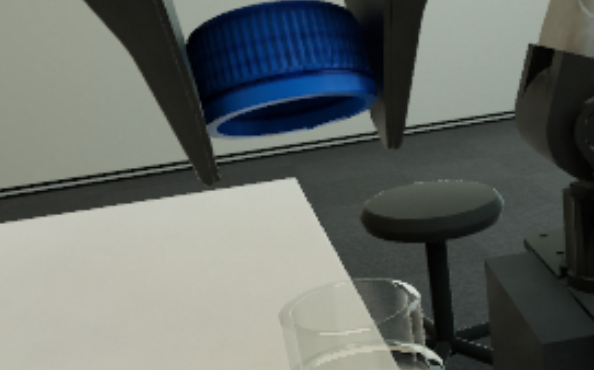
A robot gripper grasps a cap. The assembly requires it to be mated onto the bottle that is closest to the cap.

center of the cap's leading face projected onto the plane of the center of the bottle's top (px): (322, 290)
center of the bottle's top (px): (349, 303)

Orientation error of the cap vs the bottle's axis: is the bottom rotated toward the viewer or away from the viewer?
toward
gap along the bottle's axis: 34.9 mm
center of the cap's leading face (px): (293, 116)

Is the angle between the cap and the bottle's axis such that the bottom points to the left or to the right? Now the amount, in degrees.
right, 4.4°

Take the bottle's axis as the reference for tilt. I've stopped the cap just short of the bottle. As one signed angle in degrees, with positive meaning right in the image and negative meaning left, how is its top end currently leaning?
-4.4°
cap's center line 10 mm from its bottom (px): (280, 63)

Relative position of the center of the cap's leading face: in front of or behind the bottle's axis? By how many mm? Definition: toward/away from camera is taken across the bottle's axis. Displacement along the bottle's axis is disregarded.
behind, 9.0 mm

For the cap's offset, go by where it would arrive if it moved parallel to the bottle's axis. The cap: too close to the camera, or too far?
Too far
